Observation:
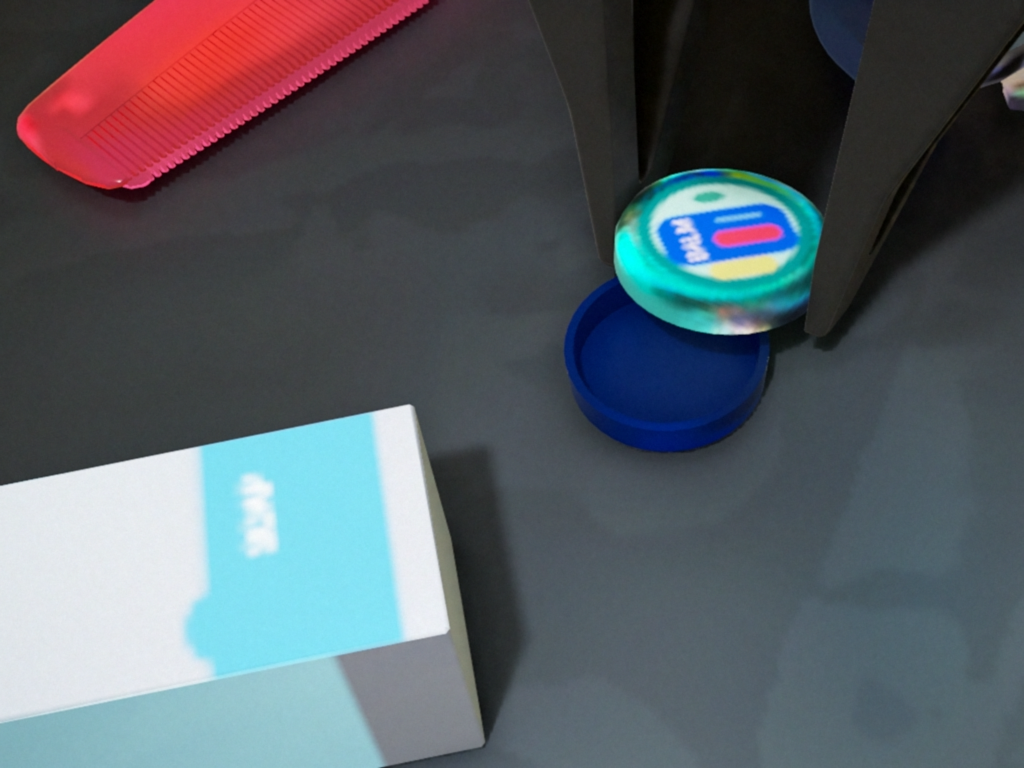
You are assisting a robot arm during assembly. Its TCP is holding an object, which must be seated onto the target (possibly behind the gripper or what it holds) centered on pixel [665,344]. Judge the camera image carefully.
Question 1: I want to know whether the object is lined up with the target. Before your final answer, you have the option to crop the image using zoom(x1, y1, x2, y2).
zoom(460, 60, 970, 570)
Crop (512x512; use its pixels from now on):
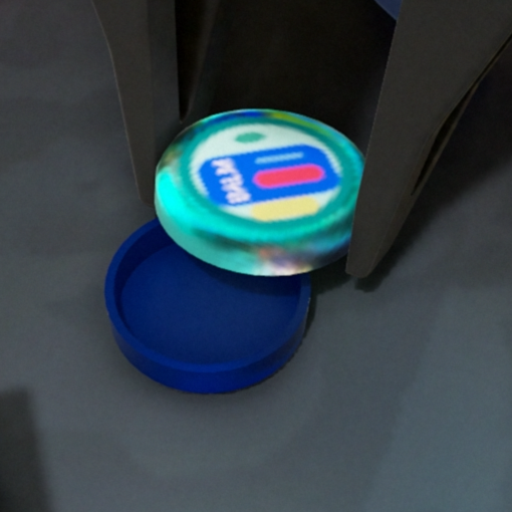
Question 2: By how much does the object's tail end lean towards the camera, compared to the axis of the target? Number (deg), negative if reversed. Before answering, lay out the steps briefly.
Lower end at (262, 201)
10 mm back along its center line: (267, 155)
If it were straight, that would be at (262, 162)
The difference has a component of 7.9 px away from the camera
At about 4.63 px/mm, that's 7.9 / 4.63 = 1.7 mm
Its tail end leans asin(1.7 / 10) = 10° that way, so its lower end points towards the camera
Answer: -10
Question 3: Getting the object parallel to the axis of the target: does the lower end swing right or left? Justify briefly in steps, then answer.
Lower end at (262, 201)
10 mm back along its center line: (267, 155)
If it were straight, that would be at (262, 162)
The difference has a component of 5.1 px right
At about 6.15 px/mm, that's 5.1 / 6.15 = 0.8 mm
Its tail end leans asin(0.8 / 10) = 5° that way, so its lower end points left
Answer: right
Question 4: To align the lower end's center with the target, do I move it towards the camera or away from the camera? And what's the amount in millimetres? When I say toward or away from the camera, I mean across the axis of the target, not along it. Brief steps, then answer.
Lower end at (262, 201), target at (206, 285)
Gap along the axis ≈ 7.2 mm
Pushed straight on, it lands at (262, 227)
Its miss has a component of 56.7 px away from the camera
Scale that way ≈ 4.65 px/mm
Offset = 56.7 / 4.65 = 12.2 mm
Answer: 12.2 mm towards
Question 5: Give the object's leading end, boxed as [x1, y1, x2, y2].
[154, 134, 370, 275]
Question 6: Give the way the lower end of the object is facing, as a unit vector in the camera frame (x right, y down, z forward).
[0.01, 0.70, 0.71]
